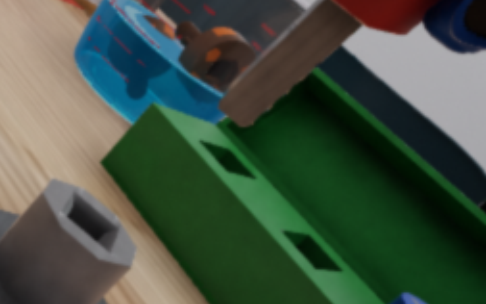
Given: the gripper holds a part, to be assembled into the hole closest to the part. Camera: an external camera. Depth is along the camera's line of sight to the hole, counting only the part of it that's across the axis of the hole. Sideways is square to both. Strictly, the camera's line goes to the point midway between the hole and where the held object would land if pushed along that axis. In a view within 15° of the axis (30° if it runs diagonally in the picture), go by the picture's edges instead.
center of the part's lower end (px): [233, 111]
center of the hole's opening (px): [91, 220]
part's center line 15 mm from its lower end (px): [283, 64]
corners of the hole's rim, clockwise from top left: [74, 193], [116, 228], [108, 250], [63, 212]
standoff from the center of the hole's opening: 36.5 mm
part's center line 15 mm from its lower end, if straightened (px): [286, 54]
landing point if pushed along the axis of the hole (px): [118, 233]
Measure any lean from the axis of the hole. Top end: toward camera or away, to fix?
away
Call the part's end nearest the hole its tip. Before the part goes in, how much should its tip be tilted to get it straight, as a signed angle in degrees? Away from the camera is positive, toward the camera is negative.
-23°
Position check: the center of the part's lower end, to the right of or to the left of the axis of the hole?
right
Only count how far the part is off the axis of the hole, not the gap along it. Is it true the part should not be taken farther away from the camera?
Yes
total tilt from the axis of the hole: 23°
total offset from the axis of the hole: 8.1 mm
